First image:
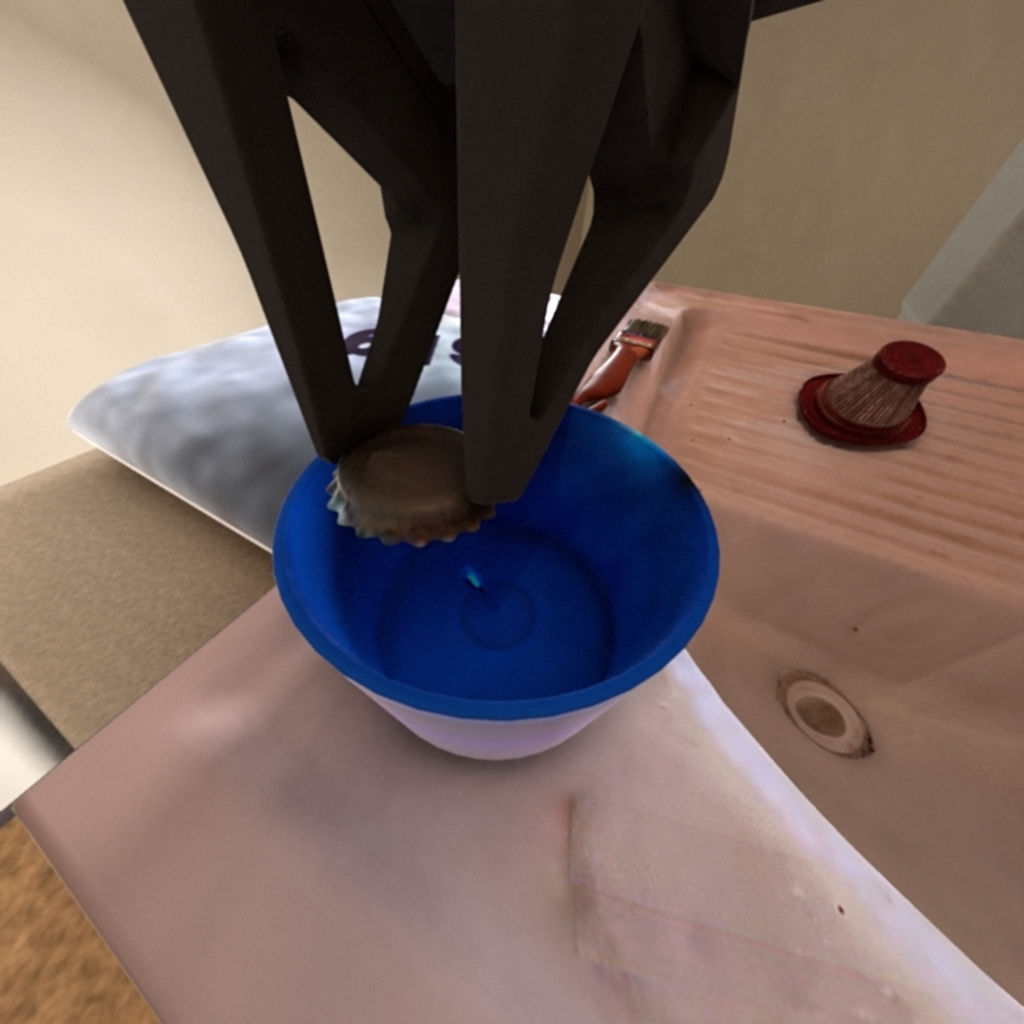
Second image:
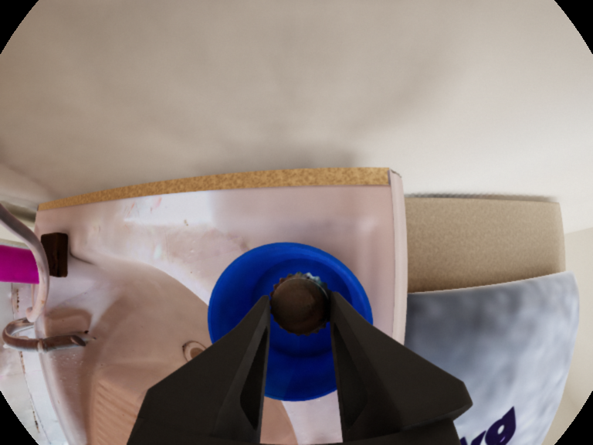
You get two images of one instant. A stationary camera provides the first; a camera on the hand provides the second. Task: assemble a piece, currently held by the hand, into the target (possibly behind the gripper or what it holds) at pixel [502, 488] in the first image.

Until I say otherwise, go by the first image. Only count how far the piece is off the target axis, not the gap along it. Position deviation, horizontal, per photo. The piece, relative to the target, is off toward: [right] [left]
Left
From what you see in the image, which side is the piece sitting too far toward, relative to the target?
The left
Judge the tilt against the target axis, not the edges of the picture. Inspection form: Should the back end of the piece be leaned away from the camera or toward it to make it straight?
The back end should be leaned 2° toward the camera.
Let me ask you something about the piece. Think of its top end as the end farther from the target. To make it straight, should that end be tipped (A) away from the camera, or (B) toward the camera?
B
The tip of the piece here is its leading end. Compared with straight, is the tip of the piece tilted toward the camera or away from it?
The tip is tilted 2° toward the camera.
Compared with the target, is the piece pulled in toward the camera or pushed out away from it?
Pulled in
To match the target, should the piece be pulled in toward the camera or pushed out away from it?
Pushed out
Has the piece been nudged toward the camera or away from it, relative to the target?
Toward it
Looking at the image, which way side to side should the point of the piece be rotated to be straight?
Right
